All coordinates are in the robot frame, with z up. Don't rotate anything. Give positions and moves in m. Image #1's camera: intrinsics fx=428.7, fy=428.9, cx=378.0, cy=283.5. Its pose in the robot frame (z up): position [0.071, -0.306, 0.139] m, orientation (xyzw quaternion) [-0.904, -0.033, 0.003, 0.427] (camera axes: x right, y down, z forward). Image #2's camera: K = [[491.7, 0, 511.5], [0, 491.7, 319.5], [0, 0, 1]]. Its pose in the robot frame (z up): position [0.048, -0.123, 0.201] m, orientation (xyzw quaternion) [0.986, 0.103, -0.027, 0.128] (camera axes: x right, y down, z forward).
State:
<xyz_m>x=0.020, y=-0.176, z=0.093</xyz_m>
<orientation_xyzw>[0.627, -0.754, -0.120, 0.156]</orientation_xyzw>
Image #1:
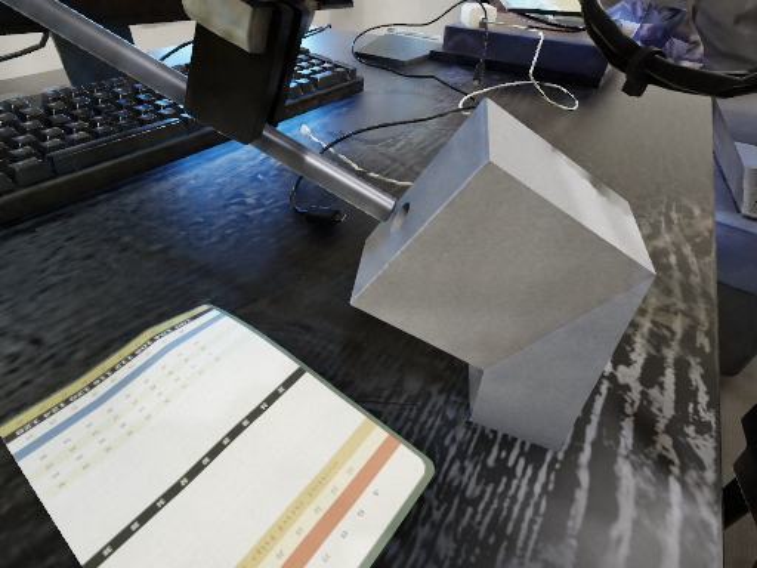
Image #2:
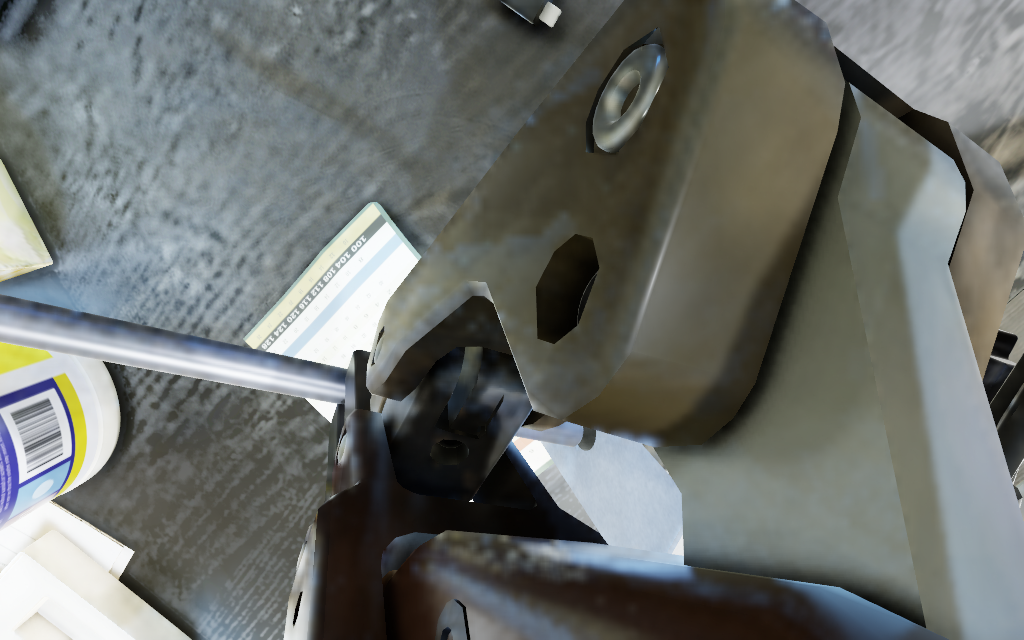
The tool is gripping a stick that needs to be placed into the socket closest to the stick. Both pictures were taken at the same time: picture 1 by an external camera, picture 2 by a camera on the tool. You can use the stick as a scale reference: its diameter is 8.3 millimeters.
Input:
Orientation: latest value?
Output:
[0.627, -0.754, -0.120, 0.156]
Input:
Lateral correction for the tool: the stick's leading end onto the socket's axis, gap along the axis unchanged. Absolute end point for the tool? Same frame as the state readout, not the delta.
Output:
x=0.020, y=-0.176, z=0.093
